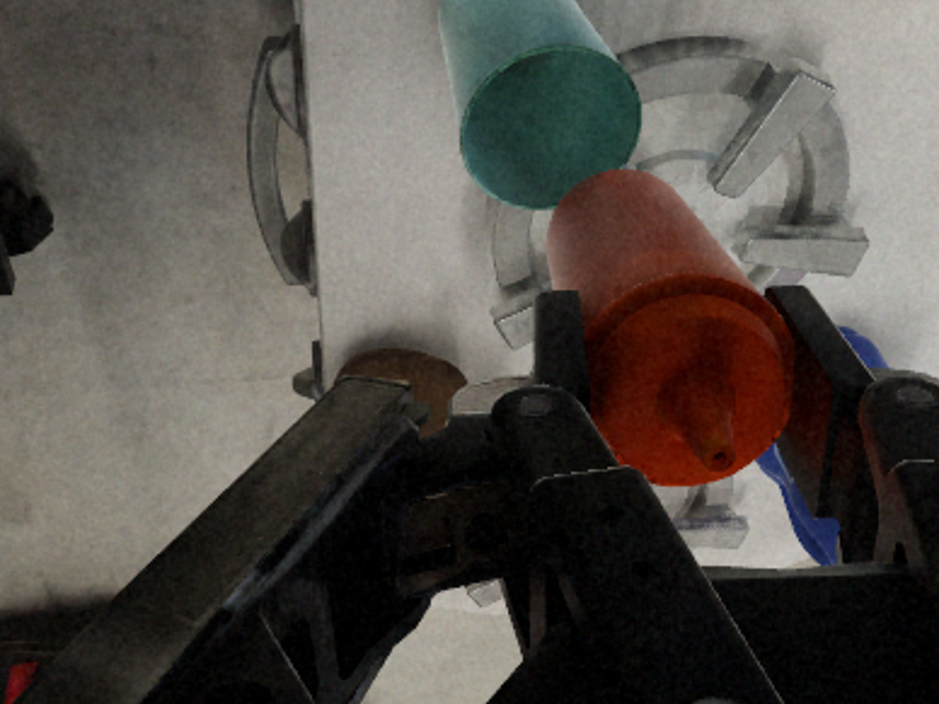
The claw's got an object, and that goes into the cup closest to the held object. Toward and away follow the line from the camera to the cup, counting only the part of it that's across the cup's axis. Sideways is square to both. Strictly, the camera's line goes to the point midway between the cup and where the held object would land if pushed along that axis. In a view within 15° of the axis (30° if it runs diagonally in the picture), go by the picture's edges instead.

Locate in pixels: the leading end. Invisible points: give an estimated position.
[619, 241]
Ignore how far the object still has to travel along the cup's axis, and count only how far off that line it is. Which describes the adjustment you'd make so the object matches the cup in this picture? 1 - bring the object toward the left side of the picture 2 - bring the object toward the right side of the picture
1
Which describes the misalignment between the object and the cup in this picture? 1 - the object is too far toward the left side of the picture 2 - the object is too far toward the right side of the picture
2
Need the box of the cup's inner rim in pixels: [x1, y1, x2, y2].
[465, 49, 637, 207]
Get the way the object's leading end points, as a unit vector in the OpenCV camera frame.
[-0.02, -0.40, 0.92]
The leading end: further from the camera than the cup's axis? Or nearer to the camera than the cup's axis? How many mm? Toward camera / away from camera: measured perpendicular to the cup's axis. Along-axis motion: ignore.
further, 5.7 mm
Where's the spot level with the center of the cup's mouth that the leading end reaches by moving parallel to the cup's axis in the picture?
[576, 143]
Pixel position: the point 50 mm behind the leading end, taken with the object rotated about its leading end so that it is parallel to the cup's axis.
[687, 397]
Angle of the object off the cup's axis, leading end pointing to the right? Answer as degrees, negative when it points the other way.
0
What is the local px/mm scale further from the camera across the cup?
3.3
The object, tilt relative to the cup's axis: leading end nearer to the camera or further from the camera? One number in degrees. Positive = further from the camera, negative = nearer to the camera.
24
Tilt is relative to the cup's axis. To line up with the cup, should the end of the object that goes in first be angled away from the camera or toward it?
toward
